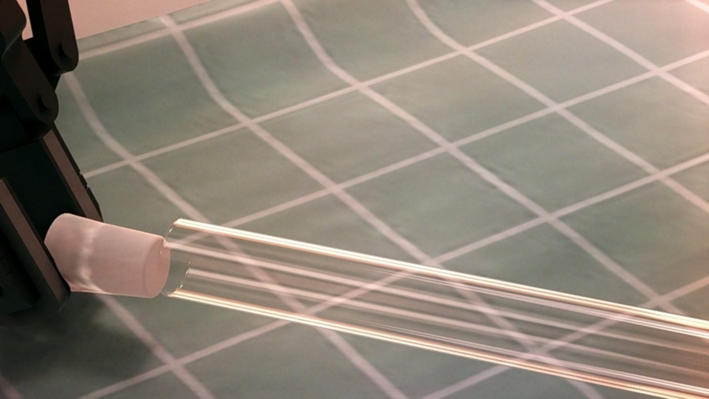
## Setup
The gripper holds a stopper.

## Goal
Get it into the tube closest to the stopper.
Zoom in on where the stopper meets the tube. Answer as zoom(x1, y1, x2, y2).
zoom(30, 179, 250, 399)
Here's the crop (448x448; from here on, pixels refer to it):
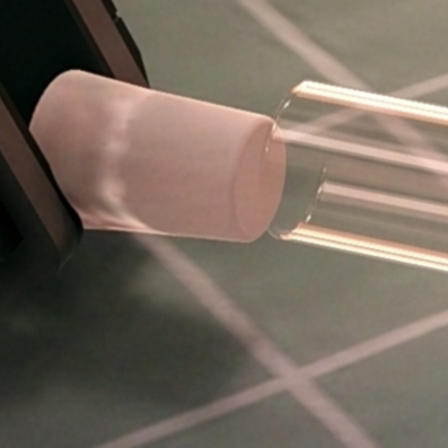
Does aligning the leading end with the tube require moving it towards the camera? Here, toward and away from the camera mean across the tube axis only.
yes
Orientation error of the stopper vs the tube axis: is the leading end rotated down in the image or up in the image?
up
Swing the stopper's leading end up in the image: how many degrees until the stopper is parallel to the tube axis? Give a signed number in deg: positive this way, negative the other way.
-2
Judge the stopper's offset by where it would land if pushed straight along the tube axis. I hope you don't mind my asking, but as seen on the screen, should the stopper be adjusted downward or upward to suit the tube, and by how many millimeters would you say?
Upward, 3.4 mm
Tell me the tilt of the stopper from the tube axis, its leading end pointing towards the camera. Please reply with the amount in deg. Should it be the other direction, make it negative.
1
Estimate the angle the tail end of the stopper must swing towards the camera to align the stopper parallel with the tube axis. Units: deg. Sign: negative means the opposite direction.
1
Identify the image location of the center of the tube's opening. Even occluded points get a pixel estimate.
(293, 158)
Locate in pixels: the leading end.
(260, 179)
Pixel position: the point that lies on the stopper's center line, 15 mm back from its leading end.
(152, 162)
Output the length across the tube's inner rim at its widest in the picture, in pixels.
148
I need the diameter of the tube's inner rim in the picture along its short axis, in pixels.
58
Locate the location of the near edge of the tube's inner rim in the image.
(264, 152)
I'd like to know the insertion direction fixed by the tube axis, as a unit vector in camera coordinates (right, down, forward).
[0.93, 0.17, -0.32]
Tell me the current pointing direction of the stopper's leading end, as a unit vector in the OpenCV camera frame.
[0.93, 0.14, -0.33]
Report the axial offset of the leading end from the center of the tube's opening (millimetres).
7.0
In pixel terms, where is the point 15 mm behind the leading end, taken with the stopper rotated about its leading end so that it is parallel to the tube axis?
(152, 158)
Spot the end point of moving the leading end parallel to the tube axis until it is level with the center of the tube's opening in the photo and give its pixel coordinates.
(311, 190)
